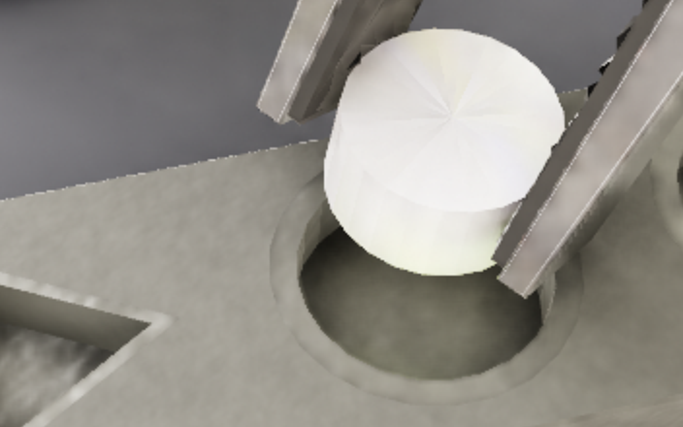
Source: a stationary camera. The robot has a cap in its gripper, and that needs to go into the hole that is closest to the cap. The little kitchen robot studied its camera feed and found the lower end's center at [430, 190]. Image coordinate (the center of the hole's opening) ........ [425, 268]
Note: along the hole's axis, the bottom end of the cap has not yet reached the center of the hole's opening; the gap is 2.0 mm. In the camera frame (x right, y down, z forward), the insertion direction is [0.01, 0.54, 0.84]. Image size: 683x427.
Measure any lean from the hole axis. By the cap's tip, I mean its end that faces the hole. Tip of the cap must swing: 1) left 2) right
2
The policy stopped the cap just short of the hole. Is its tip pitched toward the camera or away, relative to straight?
Its tip is pitched away from the camera.
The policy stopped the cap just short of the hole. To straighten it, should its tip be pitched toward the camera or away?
Its tip should be pitched toward the camera.
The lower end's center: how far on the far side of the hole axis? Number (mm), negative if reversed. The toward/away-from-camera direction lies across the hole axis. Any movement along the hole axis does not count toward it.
+10.9
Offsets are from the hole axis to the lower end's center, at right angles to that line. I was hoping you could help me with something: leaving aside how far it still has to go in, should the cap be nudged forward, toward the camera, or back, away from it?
forward
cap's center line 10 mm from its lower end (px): [443, 147]
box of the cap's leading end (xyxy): [326, 106, 535, 281]
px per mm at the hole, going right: 7.8
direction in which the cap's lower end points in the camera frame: [-0.05, 0.51, 0.86]
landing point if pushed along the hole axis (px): [428, 200]
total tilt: 4°
